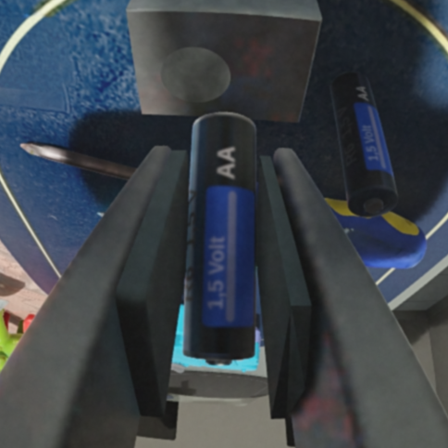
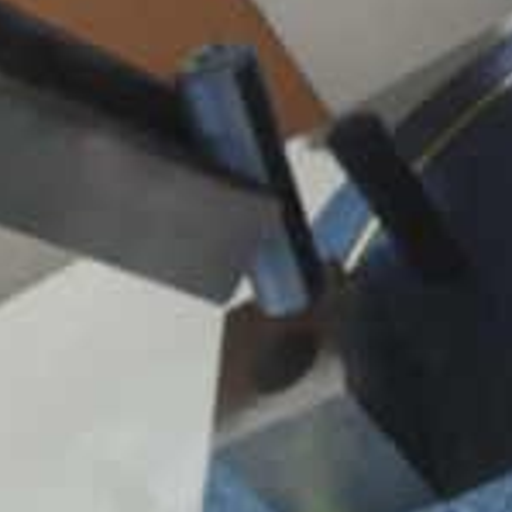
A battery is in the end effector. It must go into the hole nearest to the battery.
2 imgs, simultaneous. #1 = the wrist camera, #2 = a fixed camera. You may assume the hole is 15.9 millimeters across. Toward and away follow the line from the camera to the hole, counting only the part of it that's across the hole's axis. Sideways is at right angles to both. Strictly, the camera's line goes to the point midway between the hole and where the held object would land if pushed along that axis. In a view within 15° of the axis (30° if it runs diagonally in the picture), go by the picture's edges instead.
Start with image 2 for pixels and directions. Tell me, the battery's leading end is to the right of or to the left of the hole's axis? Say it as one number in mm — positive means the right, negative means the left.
+9.7
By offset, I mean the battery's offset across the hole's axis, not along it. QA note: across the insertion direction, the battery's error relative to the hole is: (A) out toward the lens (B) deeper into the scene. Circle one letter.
B
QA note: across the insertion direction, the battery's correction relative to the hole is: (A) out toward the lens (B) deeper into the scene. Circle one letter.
A
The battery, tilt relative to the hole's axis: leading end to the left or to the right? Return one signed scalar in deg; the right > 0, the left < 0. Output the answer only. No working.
-17
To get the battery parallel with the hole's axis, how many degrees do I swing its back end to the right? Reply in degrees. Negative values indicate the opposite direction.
-17
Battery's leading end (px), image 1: (224, 125)
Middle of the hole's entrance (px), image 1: (195, 76)
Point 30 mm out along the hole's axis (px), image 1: (177, 182)
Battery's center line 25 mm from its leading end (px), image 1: (221, 237)
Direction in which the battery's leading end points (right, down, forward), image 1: [0.02, -0.95, 0.30]
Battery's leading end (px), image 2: (292, 293)
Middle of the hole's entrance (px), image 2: (284, 361)
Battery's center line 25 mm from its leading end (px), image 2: (254, 182)
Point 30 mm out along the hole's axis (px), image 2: (189, 254)
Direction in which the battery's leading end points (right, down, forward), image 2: [0.29, 0.83, 0.47]
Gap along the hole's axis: 8.2 mm
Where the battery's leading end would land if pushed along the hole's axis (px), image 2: (314, 320)
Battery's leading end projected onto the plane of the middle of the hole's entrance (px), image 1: (226, 101)
